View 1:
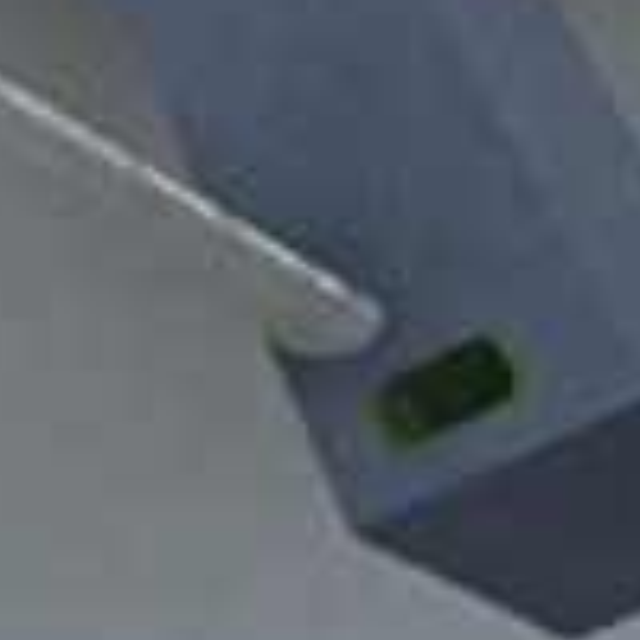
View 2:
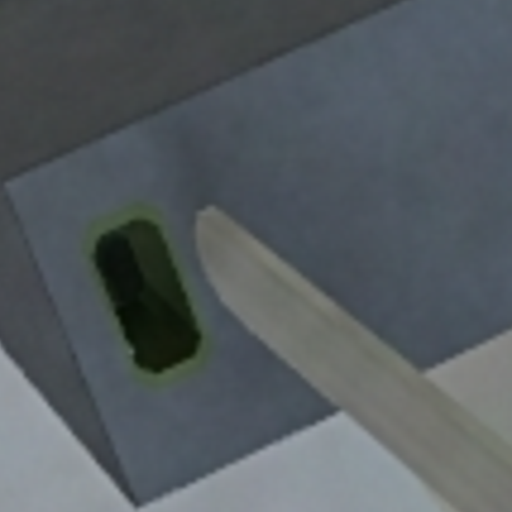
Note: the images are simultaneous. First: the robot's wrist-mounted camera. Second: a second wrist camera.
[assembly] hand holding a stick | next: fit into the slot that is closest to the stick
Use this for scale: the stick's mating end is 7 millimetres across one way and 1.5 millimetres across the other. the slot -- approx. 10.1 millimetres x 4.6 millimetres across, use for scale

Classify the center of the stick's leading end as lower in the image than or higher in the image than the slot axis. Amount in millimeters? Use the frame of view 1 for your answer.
0.0 mm
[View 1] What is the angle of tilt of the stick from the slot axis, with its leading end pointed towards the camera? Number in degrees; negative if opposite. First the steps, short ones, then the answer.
If it were straight, the stick would be seen about 28° from end-on
It's seen about 29° from end-on
Its back end leans 29 - 28 = 1° further from the camera, so its leading end points nearer to the camera
Answer: +1
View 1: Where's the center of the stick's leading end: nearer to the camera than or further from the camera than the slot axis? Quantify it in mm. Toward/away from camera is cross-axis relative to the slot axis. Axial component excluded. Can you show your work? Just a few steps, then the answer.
View 1: leading end at (351, 338), slot at (444, 391)
View 2: leading end at (209, 248), slot at (147, 296)
Let g be the gap along the axis, d the offset away from view 1's camera, and s the offset downward in view 1
s ≈ 0.0 mm
In view 1 it looks 6.5 mm out along the axis: 0.45 g + 0.89 d = 6.5
In view 2 it looks 0.6 mm out along the axis: 0.4 g - 0.26 d - 0.88 s = 0.6
Solving: g = 4.7 mm, d = 4.9 mm
Answer: 4.9 mm further
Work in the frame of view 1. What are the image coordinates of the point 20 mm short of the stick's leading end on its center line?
(210, 256)
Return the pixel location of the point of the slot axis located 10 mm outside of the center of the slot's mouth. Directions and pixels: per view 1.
(377, 354)
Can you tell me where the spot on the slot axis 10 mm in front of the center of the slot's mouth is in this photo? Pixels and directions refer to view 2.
(195, 343)
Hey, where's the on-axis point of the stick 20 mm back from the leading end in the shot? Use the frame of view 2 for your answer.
(321, 343)
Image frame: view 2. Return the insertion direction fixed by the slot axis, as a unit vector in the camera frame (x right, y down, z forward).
[-0.35, -0.32, 0.88]
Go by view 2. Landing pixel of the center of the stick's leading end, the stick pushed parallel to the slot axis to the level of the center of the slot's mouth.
(187, 228)
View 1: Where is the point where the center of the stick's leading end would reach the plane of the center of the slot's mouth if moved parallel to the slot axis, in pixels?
(381, 355)
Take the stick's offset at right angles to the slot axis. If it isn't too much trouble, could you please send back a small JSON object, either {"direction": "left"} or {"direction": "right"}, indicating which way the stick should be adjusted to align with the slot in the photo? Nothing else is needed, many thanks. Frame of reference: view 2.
{"direction": "left"}
